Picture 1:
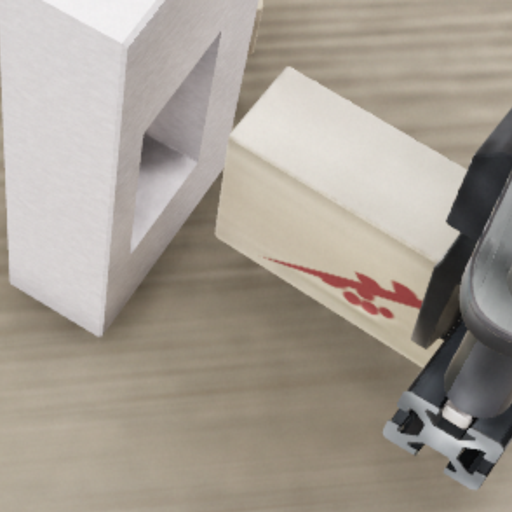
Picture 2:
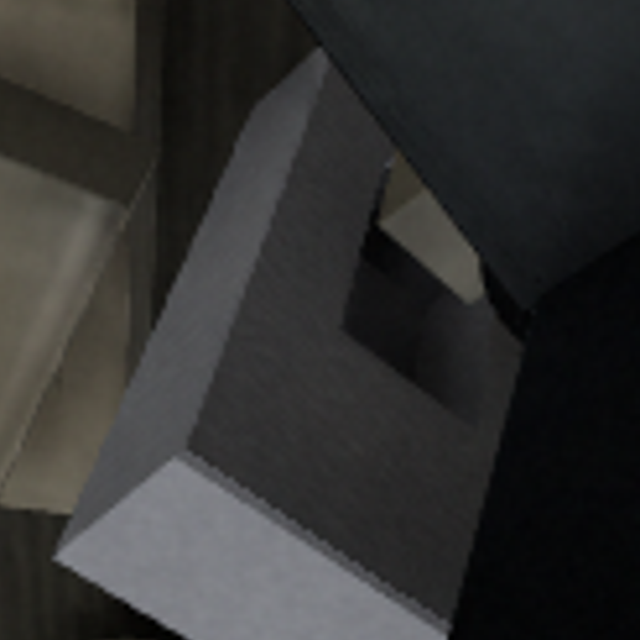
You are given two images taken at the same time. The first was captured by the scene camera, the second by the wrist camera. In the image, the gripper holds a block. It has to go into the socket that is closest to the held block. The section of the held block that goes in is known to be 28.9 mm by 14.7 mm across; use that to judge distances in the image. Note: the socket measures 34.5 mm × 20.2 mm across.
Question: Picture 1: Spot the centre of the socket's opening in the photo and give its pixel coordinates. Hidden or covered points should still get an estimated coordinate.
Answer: [173, 149]

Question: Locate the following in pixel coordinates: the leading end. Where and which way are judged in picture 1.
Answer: [247, 154]

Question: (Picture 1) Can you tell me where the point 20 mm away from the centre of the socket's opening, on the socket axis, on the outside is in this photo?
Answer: [292, 216]

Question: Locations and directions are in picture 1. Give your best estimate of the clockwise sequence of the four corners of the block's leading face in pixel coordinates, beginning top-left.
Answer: [286, 63], [266, 171], [212, 236], [227, 134]

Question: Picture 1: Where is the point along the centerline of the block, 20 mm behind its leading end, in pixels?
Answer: [362, 224]

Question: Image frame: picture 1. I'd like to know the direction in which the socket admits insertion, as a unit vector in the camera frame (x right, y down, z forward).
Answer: [-0.83, -0.51, 0.24]

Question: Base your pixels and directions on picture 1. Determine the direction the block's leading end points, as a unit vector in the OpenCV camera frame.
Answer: [-0.79, -0.54, 0.29]

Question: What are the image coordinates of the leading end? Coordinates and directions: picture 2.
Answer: [438, 190]

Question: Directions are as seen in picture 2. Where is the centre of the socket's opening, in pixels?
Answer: [429, 284]

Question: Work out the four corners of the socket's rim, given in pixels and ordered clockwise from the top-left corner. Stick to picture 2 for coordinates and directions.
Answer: [386, 154], [501, 248], [477, 432], [339, 329]

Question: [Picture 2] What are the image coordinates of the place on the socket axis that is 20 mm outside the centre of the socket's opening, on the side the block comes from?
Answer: [547, 188]

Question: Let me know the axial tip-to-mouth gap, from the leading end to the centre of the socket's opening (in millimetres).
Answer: 8.9

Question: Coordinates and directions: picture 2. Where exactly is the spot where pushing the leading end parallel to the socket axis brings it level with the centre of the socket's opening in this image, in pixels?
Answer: [387, 233]

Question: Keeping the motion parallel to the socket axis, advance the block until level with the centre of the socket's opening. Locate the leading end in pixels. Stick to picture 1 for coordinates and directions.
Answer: [196, 126]

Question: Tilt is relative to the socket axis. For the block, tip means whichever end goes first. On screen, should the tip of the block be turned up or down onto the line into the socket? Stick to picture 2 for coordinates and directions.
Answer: down

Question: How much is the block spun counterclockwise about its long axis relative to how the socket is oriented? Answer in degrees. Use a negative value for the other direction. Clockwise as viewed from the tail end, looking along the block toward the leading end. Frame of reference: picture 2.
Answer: 1

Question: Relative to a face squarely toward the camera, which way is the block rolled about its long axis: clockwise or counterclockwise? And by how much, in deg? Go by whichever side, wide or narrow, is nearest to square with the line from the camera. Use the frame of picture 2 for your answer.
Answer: 24° counterclockwise

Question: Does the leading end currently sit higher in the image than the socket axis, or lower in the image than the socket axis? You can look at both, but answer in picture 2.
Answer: Higher

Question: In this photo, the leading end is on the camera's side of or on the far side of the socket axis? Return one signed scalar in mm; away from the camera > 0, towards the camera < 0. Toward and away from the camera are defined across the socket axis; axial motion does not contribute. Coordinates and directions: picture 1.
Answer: 6.4

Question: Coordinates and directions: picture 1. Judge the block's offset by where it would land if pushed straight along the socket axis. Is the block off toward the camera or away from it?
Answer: away

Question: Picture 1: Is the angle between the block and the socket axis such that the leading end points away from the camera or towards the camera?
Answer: Away

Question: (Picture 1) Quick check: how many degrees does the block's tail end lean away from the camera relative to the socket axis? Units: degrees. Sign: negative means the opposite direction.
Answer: -3
